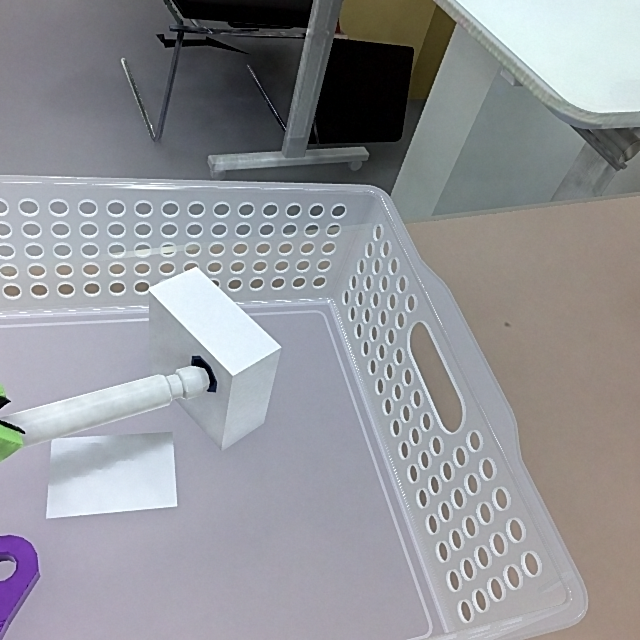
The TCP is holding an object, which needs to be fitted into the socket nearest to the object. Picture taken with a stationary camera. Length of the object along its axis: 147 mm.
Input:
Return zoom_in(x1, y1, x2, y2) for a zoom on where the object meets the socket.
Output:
zoom_in(100, 300, 270, 470)
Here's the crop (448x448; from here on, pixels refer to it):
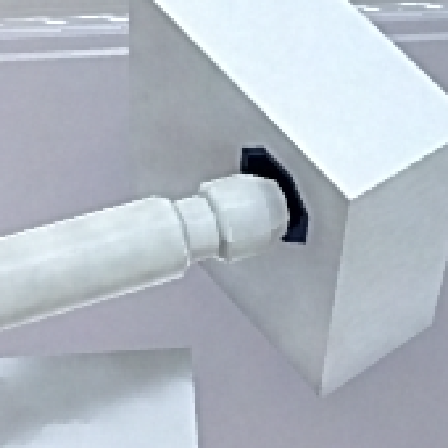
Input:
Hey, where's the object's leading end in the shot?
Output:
(278, 205)
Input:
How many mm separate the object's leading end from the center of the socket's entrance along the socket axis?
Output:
1.8 mm
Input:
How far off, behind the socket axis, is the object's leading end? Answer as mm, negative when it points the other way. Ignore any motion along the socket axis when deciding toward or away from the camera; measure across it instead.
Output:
-3.5
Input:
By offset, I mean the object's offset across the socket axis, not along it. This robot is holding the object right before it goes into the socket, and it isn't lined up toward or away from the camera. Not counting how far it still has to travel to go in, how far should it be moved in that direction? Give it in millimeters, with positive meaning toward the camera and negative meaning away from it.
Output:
-3.5 mm
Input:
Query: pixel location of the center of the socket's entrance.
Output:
(273, 195)
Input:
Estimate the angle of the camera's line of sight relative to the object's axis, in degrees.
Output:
70°
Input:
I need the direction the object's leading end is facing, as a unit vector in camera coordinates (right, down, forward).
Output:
[0.83, -0.21, 0.52]
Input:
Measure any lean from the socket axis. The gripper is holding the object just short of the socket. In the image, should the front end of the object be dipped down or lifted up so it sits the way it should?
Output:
up
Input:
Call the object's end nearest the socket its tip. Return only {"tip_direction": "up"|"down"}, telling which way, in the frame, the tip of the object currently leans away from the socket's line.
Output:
{"tip_direction": "down"}
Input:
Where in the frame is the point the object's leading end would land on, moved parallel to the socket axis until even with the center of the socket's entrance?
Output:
(287, 199)
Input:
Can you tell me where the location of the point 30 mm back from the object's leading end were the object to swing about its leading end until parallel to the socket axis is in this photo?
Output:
(110, 301)
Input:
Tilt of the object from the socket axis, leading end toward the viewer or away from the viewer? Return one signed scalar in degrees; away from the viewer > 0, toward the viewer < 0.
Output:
-4
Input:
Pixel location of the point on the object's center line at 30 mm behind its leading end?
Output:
(88, 259)
